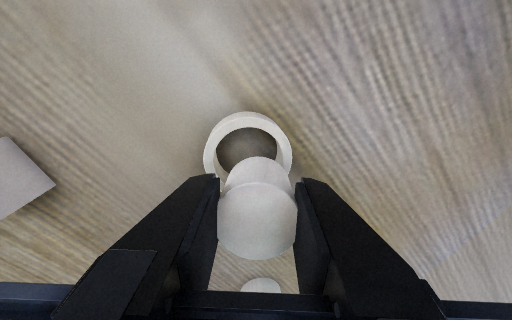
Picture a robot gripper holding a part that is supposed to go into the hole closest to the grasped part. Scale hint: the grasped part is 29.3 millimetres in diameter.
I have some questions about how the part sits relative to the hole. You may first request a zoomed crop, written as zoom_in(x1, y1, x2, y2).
zoom_in(150, 120, 310, 280)
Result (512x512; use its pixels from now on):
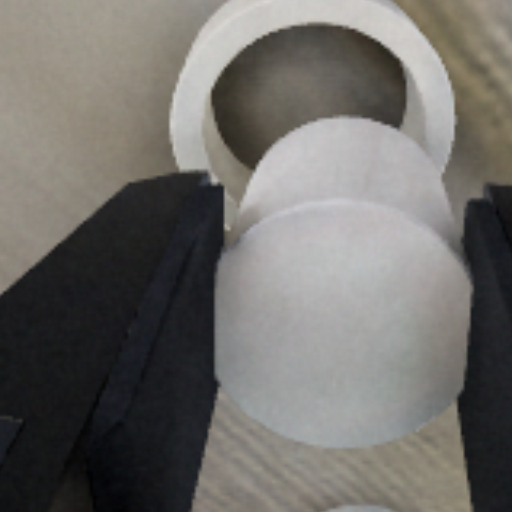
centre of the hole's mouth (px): [316, 134]
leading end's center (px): [346, 212]
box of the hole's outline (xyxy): [202, 23, 425, 231]
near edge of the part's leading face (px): [329, 117]
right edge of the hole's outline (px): [426, 112]
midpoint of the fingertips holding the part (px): [343, 253]
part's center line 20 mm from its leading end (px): [343, 280]
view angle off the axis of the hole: 23.1 deg
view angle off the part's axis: 23.3 deg
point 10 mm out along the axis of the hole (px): [320, 163]
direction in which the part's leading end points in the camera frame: [0.03, -0.28, 0.96]
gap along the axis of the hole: 4.8 mm
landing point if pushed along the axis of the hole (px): [342, 197]
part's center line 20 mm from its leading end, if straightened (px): [363, 296]
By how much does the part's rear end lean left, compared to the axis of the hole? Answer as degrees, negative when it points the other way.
+5.9
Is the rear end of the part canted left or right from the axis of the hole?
left
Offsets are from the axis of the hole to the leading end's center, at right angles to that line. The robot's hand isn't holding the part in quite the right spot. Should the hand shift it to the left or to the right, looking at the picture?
It should shift it to the left.
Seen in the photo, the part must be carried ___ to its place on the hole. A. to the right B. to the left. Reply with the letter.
B
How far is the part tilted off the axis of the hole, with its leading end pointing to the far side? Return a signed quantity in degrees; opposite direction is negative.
+7.5
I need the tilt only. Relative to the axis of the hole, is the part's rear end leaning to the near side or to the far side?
near side
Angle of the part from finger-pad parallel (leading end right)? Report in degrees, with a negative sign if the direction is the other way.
+0.2
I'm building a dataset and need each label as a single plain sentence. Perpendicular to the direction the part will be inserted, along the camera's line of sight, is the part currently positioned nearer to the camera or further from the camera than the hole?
It is positioned further from the camera.
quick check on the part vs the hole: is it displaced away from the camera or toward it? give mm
away from the camera, 11.2 mm
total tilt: 9.5 deg
